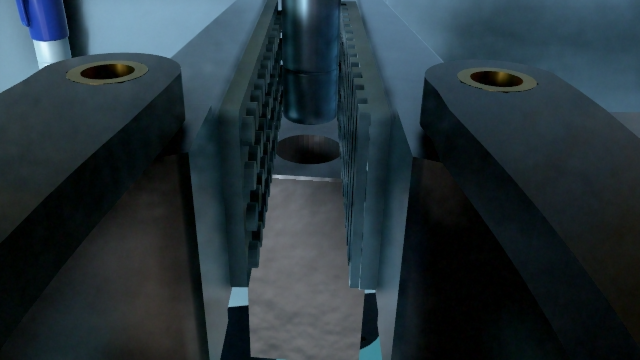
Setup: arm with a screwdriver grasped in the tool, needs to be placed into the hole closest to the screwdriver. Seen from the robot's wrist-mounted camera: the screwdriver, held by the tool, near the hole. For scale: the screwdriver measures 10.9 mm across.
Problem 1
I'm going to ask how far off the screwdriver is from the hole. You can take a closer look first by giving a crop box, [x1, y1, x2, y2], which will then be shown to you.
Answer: [160, 0, 400, 240]
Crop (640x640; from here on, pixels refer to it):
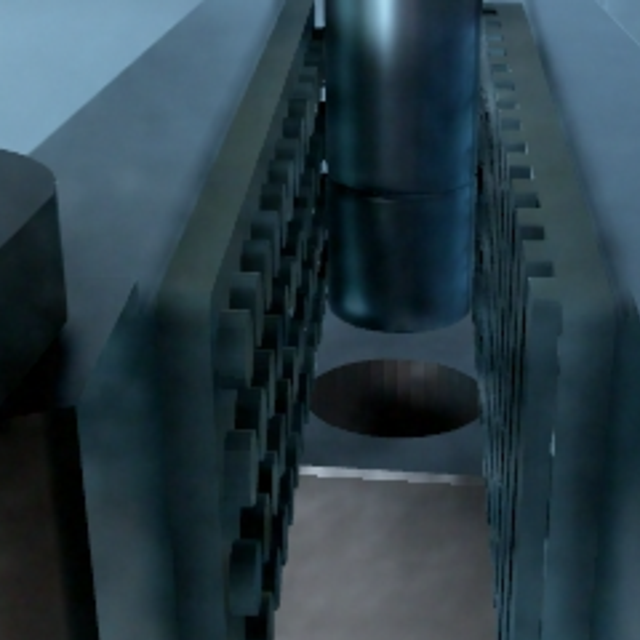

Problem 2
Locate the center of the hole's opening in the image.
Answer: (396, 396)

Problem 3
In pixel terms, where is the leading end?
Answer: (400, 306)

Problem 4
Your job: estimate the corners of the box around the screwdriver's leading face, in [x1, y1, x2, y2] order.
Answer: [328, 279, 471, 335]

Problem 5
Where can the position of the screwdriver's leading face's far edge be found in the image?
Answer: (400, 279)

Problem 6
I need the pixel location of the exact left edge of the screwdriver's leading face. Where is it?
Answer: (328, 305)

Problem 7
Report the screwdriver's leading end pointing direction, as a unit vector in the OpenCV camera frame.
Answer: [-0.02, 0.87, 0.49]

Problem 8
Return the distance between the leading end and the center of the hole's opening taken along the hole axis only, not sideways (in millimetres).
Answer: 6 mm

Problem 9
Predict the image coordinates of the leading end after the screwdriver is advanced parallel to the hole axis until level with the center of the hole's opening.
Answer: (398, 378)

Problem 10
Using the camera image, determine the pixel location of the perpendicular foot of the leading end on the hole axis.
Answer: (398, 322)

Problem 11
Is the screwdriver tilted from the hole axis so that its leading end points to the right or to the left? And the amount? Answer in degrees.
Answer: Right, 1°

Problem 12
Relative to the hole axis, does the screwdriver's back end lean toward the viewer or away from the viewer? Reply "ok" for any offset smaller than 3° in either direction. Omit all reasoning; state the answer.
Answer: ok

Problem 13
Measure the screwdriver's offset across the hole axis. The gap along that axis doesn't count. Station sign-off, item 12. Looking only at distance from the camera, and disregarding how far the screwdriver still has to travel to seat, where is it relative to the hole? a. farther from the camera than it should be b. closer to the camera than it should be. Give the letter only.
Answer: a

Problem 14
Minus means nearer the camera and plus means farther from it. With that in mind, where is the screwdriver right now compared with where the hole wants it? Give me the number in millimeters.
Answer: +3 mm
